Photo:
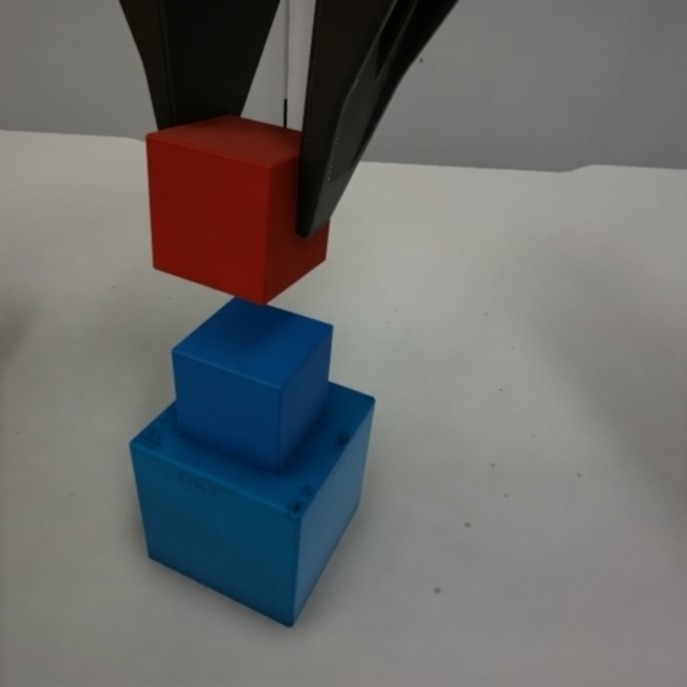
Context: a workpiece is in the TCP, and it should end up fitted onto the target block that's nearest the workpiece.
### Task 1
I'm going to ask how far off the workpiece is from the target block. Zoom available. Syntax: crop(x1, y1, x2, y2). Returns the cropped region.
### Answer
crop(40, 90, 400, 450)
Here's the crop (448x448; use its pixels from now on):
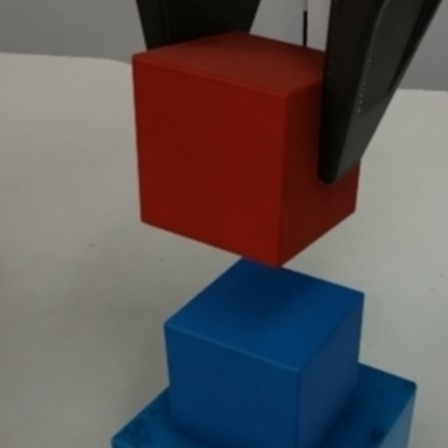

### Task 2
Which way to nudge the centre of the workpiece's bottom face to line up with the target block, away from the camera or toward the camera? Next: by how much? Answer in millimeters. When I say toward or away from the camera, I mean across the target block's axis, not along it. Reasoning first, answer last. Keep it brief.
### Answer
Lower end at (253,217), target block at (268,305)
Gap along the axis ≈ 18.4 mm
Pushed straight on, it lands at (254,300)
Its miss has a component of 5.4 px away from the camera
Scale that way ≈ 2.85 px/mm
Offset = 5.4 / 2.85 = 1.9 mm
Answer: 1.9 mm toward

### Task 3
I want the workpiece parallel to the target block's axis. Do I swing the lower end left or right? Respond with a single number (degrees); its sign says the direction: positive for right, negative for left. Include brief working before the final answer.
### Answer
Lower end at (253,217)
20 mm back along its center line: (257,110)
If it were straight, that would be at (252,112)
The difference has a component of 4.7 px right
At about 5.96 px/mm, that's 4.7 / 5.96 = 0.8 mm
Its top leans asin(0.8 / 20) = 2° that way, so its lower end points left
Answer: 2

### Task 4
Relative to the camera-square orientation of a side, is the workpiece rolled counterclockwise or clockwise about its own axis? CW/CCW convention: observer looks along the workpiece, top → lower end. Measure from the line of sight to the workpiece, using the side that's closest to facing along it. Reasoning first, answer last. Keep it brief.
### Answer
Across its lower end, its midline runs from (190,197) to (321,239)
Square to the camera, that would run from (174,213) to (330,221)
So it's rolled about 32° clockwise
Answer: clockwise

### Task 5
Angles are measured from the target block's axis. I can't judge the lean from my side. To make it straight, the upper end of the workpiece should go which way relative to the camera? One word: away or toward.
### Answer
toward

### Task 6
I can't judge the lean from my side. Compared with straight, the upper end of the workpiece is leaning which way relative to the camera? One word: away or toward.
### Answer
away

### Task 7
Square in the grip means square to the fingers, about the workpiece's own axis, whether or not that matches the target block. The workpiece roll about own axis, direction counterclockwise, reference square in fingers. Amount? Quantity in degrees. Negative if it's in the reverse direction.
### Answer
-2

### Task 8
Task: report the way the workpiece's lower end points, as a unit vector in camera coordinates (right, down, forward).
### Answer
[-0.12, 0.84, 0.52]
